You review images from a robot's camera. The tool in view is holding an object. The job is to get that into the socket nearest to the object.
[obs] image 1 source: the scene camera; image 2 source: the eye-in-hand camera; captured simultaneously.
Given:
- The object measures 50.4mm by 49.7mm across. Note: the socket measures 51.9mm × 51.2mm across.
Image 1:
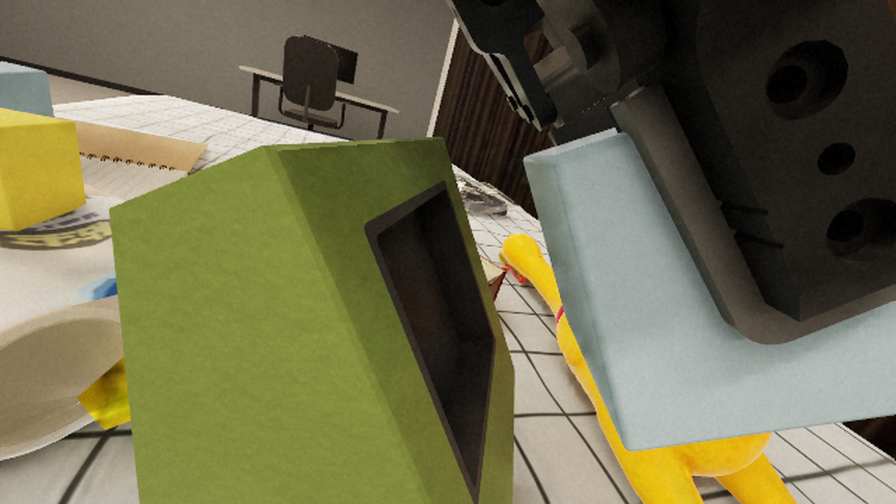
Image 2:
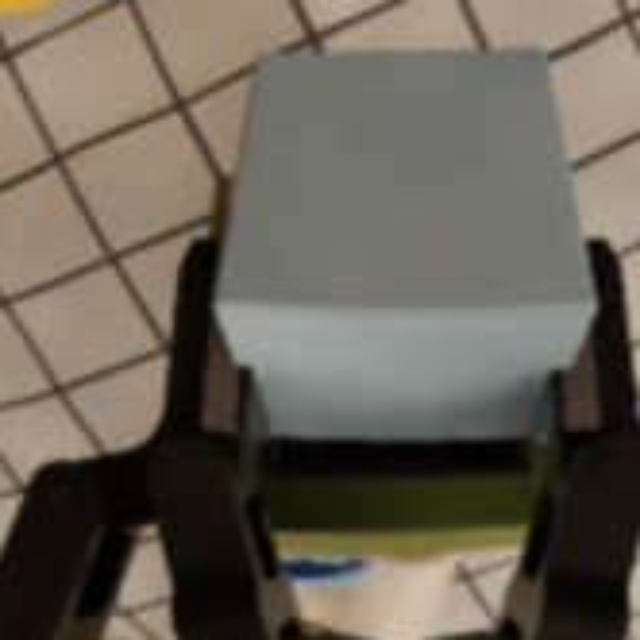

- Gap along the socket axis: 24.9 mm
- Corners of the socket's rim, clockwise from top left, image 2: (283,262), (494,265), (520,463), (272,466)
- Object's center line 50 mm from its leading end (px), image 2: (402,166)
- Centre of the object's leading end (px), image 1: (561,270)
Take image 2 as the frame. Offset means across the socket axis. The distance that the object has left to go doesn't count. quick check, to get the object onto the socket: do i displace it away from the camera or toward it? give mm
away from the camera, 3.5 mm
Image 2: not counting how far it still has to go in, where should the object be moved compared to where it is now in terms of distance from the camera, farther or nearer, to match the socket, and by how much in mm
farther, 3.5 mm
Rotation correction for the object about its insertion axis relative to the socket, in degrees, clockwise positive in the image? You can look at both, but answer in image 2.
-2
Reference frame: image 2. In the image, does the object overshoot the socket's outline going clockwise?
Yes.
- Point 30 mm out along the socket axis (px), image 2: (406,296)
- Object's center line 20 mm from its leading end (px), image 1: (660,244)
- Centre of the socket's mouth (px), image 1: (456,307)
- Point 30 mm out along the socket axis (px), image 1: (589,281)
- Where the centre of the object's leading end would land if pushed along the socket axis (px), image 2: (390,374)
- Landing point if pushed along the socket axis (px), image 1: (453,293)
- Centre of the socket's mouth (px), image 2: (394,361)
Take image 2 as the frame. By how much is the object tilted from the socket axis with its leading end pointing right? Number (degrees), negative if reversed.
4
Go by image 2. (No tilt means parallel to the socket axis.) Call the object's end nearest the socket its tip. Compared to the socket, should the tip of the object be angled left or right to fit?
Left.
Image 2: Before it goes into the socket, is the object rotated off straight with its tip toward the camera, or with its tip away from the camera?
It's rotated with its tip away from the camera.
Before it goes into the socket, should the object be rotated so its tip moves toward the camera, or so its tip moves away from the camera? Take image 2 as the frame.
It should be rotated so its tip moves toward the camera.
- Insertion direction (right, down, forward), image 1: [-0.93, 0.23, 0.28]
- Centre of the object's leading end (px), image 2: (400,323)
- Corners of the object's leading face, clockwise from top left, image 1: (520,154), (551,156), (627,460), (565,319)
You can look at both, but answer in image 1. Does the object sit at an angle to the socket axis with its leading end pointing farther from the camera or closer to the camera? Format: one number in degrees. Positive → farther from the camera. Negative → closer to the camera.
-4
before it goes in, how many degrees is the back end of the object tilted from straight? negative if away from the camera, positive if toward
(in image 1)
-4°
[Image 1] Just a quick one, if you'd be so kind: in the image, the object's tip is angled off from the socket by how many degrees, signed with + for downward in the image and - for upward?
+3°
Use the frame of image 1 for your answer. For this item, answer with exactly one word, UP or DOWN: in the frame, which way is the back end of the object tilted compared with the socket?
UP
